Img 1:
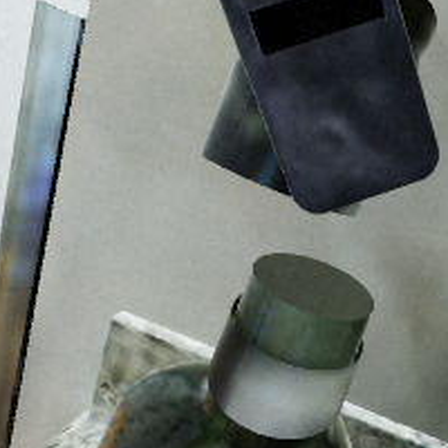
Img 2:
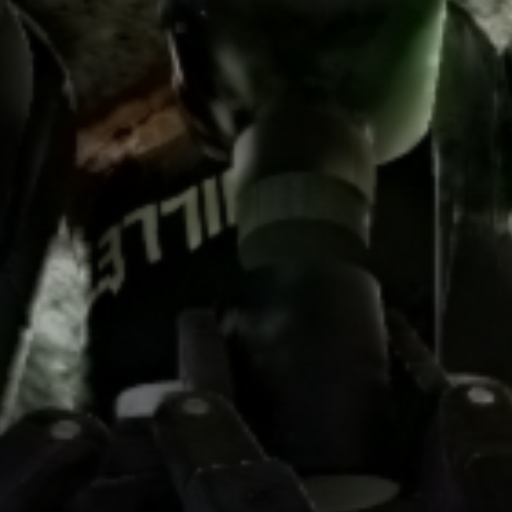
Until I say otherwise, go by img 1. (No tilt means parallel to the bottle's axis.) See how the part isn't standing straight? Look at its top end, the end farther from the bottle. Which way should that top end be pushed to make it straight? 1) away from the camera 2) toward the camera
2

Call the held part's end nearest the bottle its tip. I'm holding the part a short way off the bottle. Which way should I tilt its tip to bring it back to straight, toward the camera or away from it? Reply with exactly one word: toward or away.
away

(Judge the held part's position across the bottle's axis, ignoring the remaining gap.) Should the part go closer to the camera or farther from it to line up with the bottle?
Farther

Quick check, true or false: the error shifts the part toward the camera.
True

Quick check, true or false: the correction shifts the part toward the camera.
False

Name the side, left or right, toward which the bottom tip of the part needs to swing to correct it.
right

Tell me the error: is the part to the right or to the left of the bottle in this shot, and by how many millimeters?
To the left, 13 millimeters

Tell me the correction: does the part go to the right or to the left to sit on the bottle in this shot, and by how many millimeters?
To the right, 13 millimeters

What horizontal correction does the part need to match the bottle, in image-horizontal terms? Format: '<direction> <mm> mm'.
right 13 mm
